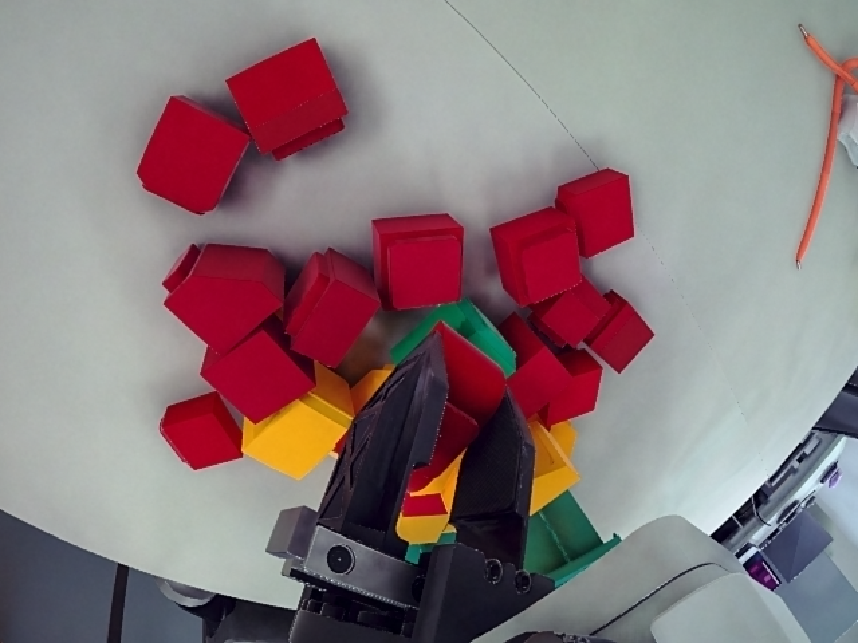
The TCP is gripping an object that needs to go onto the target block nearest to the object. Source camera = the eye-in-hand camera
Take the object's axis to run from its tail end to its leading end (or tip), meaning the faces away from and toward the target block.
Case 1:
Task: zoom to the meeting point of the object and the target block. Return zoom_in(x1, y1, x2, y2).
zoom_in(250, 190, 610, 550)
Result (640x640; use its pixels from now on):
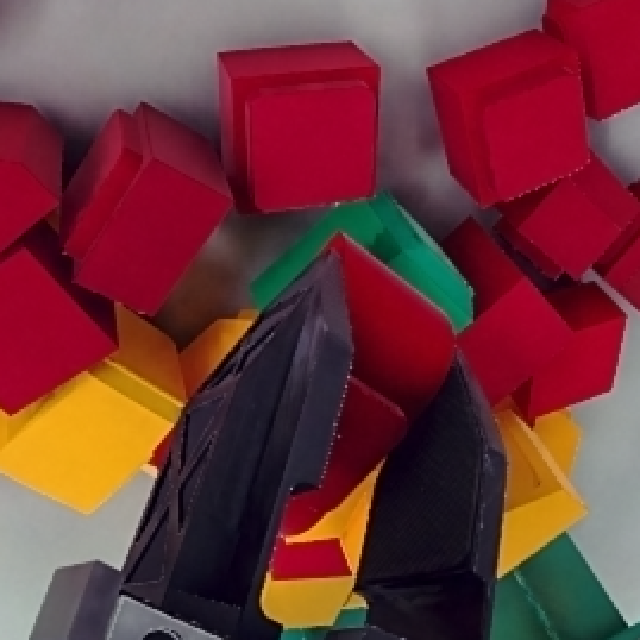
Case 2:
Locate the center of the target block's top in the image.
[380, 338]
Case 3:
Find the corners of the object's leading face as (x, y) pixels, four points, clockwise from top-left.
[338, 229], [444, 311], [262, 512], [151, 451]
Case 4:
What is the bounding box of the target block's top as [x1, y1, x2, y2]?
[276, 246, 476, 416]
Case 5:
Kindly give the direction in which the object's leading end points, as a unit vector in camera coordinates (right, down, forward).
[-0.22, -0.31, 0.93]
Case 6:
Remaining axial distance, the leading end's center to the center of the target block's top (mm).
11 mm
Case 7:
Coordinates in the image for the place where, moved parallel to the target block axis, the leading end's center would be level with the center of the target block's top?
[284, 351]
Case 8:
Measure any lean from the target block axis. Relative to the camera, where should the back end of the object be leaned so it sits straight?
Away from the camera
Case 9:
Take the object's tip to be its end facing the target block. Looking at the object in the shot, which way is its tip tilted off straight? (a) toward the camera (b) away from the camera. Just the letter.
b
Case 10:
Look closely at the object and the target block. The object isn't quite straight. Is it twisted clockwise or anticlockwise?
anticlockwise
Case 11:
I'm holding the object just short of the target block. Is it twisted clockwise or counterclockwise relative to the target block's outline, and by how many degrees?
Counterclockwise, 6 degrees.
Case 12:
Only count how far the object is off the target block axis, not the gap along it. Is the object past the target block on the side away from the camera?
No
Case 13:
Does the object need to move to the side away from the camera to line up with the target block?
Yes
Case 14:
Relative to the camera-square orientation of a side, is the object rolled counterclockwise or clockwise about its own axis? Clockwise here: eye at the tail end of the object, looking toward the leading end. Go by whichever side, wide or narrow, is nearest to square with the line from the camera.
Counterclockwise
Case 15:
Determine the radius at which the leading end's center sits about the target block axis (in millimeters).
23 mm
